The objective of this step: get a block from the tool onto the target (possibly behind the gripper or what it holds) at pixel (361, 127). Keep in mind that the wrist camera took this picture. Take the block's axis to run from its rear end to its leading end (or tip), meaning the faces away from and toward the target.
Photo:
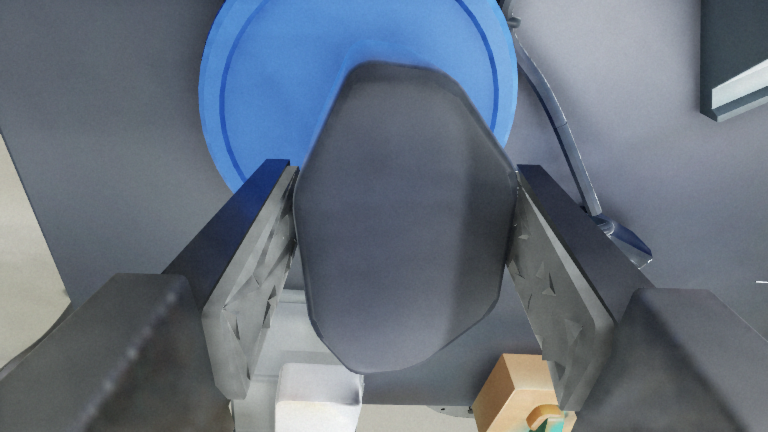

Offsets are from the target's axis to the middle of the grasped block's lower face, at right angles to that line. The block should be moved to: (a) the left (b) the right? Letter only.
a
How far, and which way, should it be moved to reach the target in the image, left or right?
6.1 mm left
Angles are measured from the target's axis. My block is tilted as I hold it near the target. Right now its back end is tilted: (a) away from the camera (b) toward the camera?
b
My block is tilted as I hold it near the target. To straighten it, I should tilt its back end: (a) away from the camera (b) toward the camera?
a
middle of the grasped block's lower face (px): x=388, y=166
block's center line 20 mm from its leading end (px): x=396, y=200
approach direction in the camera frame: [-0.08, -0.59, 0.80]
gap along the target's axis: 25.7 mm
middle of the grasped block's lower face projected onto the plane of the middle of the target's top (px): x=381, y=125
